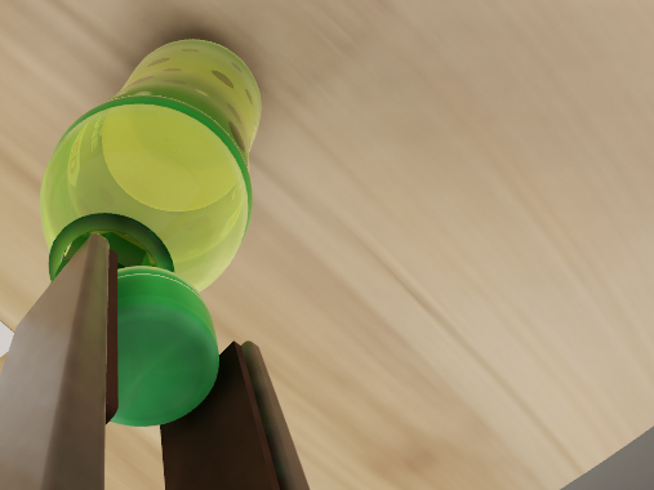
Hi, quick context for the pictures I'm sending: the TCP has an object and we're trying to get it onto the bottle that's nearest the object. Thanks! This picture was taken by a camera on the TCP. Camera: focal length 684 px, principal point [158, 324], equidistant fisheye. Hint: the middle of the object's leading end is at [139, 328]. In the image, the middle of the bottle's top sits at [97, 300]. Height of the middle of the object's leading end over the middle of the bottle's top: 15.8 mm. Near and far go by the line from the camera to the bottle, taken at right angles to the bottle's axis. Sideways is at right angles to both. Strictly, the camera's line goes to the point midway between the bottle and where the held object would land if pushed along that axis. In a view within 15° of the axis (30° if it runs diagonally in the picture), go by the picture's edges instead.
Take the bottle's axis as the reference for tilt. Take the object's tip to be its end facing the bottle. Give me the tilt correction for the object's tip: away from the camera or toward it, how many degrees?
Toward the camera, 5°

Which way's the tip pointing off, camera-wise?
Away from the camera.

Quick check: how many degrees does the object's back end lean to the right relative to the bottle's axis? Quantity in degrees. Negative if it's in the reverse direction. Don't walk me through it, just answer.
+12

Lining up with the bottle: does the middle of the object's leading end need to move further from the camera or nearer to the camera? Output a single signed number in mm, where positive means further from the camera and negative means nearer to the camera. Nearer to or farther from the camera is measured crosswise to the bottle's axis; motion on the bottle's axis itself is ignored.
+7.9

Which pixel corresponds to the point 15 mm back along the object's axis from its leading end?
[143, 371]

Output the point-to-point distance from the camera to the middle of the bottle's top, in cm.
15.9 cm

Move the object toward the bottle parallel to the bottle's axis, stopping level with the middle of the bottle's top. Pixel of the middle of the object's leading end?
[152, 291]

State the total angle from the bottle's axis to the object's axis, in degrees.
13°
